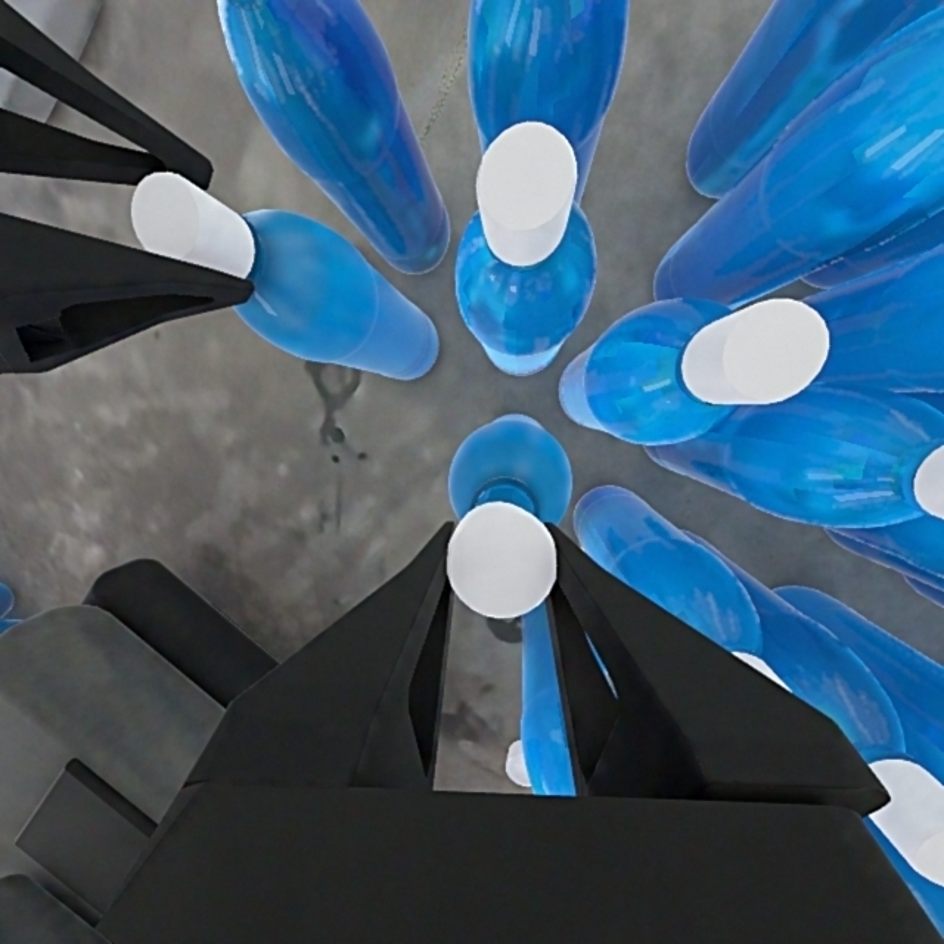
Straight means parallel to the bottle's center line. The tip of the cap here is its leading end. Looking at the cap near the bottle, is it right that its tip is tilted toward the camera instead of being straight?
No
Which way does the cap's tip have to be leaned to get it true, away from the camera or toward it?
Toward
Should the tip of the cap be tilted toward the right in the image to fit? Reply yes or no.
yes
